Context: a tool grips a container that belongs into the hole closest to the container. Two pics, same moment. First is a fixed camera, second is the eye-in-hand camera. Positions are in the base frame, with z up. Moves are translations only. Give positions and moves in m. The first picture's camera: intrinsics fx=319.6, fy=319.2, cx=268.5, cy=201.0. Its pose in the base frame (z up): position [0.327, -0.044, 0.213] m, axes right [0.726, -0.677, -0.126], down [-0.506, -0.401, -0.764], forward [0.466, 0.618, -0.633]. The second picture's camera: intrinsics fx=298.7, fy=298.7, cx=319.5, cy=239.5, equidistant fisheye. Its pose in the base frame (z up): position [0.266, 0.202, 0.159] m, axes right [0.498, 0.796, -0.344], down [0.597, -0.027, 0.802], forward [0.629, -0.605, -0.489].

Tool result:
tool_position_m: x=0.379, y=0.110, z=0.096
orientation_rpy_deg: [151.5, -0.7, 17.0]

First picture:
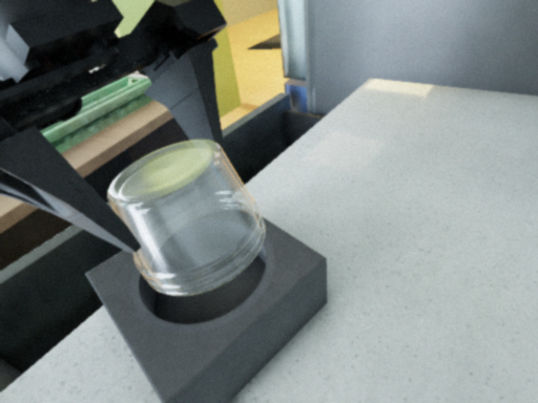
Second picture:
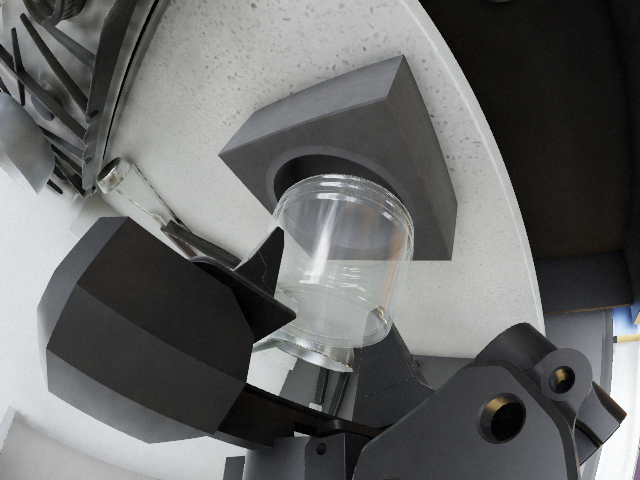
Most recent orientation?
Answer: [151.5, -0.7, 17.0]

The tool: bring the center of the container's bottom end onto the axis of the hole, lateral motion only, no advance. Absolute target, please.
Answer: x=0.371, y=0.106, z=0.096
